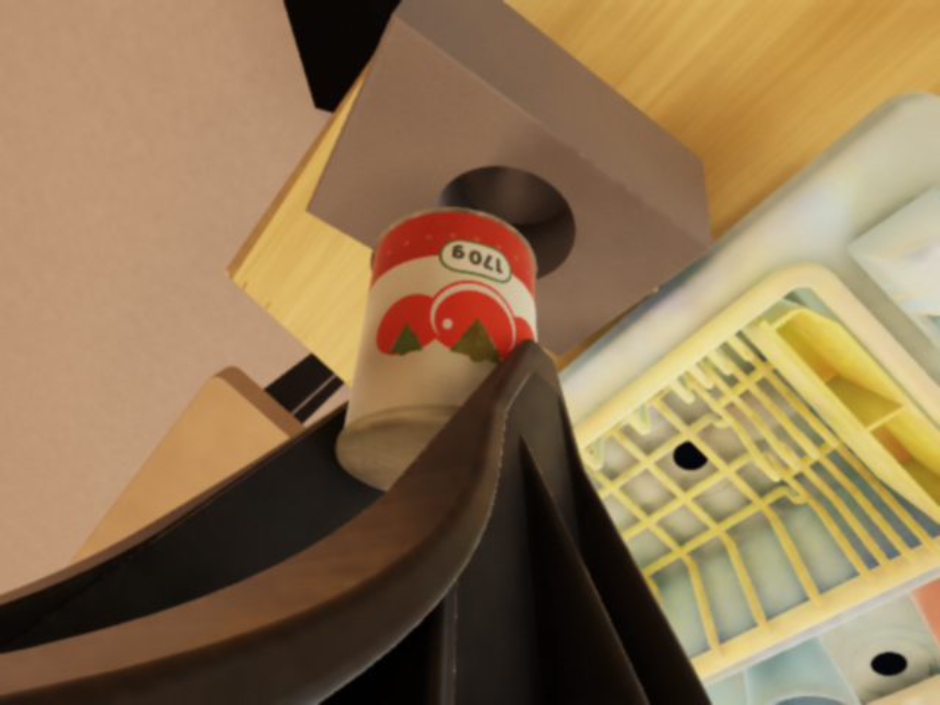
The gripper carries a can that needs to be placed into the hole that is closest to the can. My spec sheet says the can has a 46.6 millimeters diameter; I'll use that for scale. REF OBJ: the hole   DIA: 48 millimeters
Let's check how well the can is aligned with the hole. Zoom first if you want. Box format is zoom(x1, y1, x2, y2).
zoom(200, 0, 710, 510)
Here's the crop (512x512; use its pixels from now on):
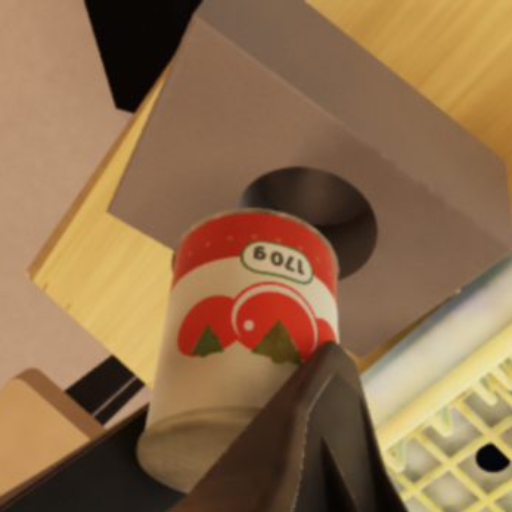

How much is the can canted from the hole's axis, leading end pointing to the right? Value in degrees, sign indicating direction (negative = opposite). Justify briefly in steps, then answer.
Leading end at x=255, y=273
30 mm back along its center line: x=249, y=362
If it were straight, that would be at x=228, y=356
The difference has a component of 21.6 px to the right
At about 4.03 px/mm, that's 21.6 / 4.03 = 5.4 mm
Its back end leans asin(5.4 / 30) = 10° that way, so its leading end points to the left
Answer: -10

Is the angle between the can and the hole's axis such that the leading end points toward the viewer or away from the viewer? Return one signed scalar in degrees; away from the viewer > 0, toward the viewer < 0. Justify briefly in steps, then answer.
Leading end at x=255, y=273
30 mm back along its center line: x=249, y=362
If it were straight, that would be at x=228, y=356
The difference has a component of 1.9 px away from the viewer
At about 2.38 px/mm, that's 1.9 / 2.38 = 0.8 mm
Its back end leans asin(0.8 / 30) = 2° that way, so its leading end points toward the viewer
Answer: -2

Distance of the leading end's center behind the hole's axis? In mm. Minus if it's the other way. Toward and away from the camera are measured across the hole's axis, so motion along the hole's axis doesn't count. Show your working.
Leading end at x=255, y=273, hole at x=304, y=231
Gap along the axis ≈ 34.3 mm
Pushed straight in, it lands at x=278, y=201
Its miss has a component of 21.7 px toward the viewer
Scale that way ≈ 2.49 px/mm
Offset = 21.7 / 2.49 = 8.7 mm
Answer: -8.7

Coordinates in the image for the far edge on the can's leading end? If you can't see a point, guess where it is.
x=242, y=323

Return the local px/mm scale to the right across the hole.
3.0

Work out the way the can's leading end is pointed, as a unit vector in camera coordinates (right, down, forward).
[0.03, -0.82, 0.57]

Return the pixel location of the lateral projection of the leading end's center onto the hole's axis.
x=285, y=304
